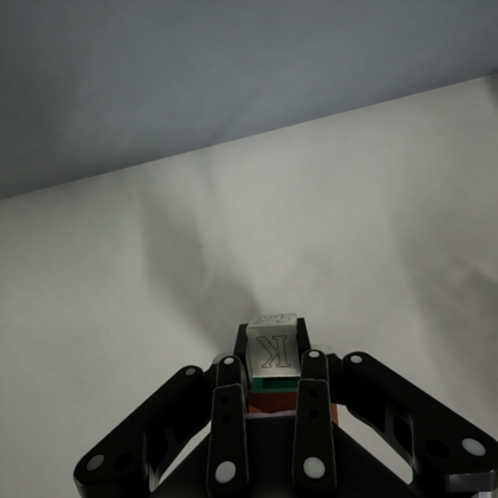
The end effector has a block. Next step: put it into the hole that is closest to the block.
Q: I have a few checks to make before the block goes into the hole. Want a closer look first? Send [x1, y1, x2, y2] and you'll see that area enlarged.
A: [180, 290, 330, 440]
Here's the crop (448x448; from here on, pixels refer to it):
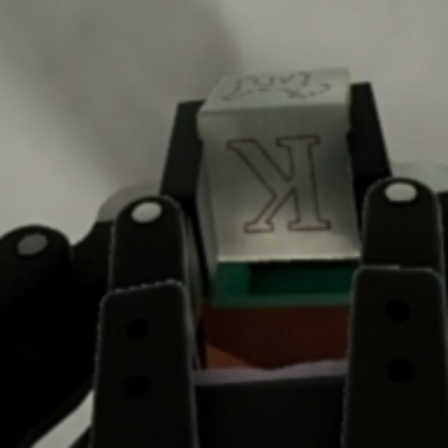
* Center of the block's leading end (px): (295, 227)
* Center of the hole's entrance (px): (300, 246)
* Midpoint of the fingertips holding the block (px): (279, 129)
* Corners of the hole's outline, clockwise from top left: (240, 208), (364, 203), (372, 292), (226, 296)
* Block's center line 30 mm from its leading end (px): (277, 88)
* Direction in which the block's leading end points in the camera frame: [0.13, 0.99, -0.02]
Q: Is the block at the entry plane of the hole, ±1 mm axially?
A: No
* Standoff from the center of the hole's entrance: 12.0 mm
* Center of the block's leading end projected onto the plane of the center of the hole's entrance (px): (302, 277)
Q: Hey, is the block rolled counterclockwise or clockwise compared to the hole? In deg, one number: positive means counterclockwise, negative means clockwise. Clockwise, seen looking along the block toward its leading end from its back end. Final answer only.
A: -2.5
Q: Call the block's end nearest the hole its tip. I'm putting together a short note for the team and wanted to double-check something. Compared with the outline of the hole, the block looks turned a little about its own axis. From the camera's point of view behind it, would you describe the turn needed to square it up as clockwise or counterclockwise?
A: Counterclockwise
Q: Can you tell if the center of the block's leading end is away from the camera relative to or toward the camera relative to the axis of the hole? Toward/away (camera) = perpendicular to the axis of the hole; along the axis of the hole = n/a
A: Toward
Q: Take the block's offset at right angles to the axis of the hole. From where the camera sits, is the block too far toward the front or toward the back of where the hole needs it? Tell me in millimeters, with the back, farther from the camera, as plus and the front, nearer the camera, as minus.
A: -10.3 mm
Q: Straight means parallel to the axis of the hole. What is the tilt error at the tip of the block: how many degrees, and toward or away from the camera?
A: 11.6° toward the camera
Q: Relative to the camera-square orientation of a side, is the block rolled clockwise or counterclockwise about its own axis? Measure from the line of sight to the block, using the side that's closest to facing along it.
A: Clockwise
